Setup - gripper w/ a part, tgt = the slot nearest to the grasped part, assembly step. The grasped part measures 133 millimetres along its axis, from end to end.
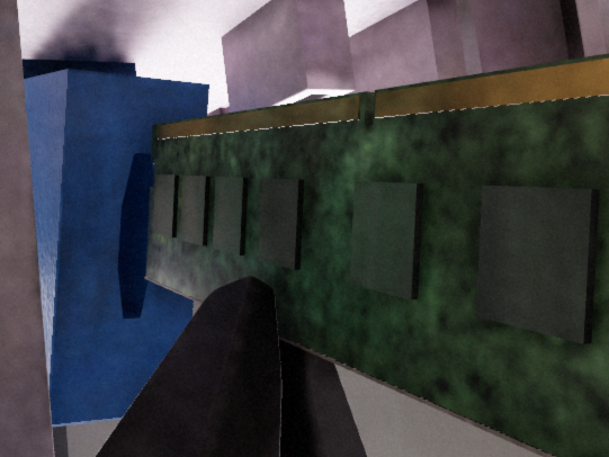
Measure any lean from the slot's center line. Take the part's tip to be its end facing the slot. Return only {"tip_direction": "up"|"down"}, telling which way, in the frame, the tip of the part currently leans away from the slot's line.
{"tip_direction": "down"}
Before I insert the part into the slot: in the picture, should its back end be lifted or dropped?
Dropped
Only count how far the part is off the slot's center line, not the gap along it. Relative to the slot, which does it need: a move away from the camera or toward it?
away
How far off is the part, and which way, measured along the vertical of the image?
8 mm toward the top
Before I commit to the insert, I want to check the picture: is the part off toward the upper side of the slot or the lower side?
It's off toward the upper side in the picture.
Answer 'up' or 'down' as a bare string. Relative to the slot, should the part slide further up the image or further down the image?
down
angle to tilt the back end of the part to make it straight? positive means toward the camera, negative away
-3.0°
